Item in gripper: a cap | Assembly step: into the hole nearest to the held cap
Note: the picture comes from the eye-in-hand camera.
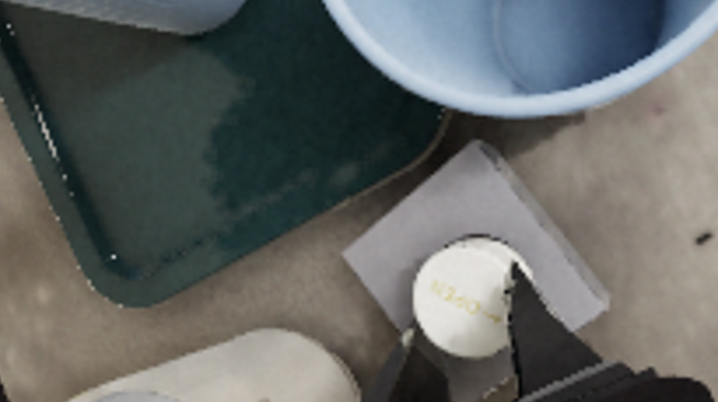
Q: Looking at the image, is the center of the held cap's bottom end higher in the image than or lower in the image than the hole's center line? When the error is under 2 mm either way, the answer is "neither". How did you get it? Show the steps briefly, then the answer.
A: Leading end at (481, 291), hole at (477, 287)
Gap along the axis ≈ 10.1 mm
Pushed straight in, it lands at (488, 287)
Its miss has a component of 1.1 px toward the top of the picture
Scale that way ≈ 3.39 px/mm
Offset = 1.1 / 3.39 = 0.3 mm
So: neither

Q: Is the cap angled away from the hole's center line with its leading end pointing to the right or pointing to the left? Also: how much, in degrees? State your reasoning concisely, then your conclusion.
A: Leading end at (481, 291)
10 mm back along its center line: (471, 299)
If it were straight, that would be at (474, 296)
The difference has a component of 3.1 px to the left
At about 3.72 px/mm, that's 3.1 / 3.72 = 0.8 mm
Its tail end leans asin(0.8 / 10) = 5° that way, so its leading end points to the right
So: right, 5 degrees

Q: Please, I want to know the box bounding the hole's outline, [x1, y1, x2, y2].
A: [426, 234, 531, 340]

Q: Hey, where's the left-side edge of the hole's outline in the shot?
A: (426, 286)

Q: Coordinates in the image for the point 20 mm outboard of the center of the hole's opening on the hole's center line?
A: (462, 297)

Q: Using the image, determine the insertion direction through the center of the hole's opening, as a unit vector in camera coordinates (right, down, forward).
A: [0.27, -0.12, 0.95]

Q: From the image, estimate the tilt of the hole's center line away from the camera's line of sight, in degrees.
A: 14 degrees

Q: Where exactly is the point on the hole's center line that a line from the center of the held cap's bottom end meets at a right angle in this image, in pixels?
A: (470, 292)
